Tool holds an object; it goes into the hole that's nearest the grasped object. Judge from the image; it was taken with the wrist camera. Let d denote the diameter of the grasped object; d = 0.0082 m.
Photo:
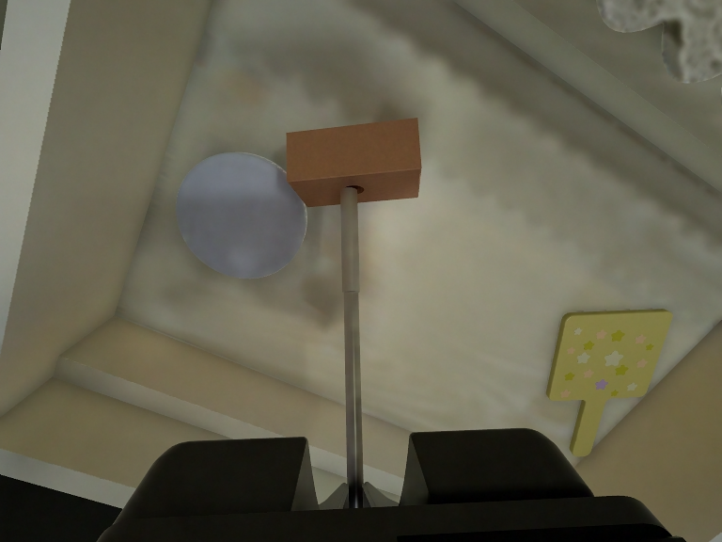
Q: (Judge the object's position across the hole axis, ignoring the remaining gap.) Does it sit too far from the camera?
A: No.
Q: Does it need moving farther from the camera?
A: Yes.
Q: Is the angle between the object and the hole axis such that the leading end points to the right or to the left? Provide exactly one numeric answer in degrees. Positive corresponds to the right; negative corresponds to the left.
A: 1
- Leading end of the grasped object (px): (348, 190)
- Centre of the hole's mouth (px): (353, 190)
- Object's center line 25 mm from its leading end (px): (349, 240)
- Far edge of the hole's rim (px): (353, 194)
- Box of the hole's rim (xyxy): [342, 185, 364, 194]
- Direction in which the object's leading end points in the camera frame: [-0.03, -0.98, 0.18]
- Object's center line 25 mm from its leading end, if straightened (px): (350, 240)
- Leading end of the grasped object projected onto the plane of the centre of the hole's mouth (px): (348, 185)
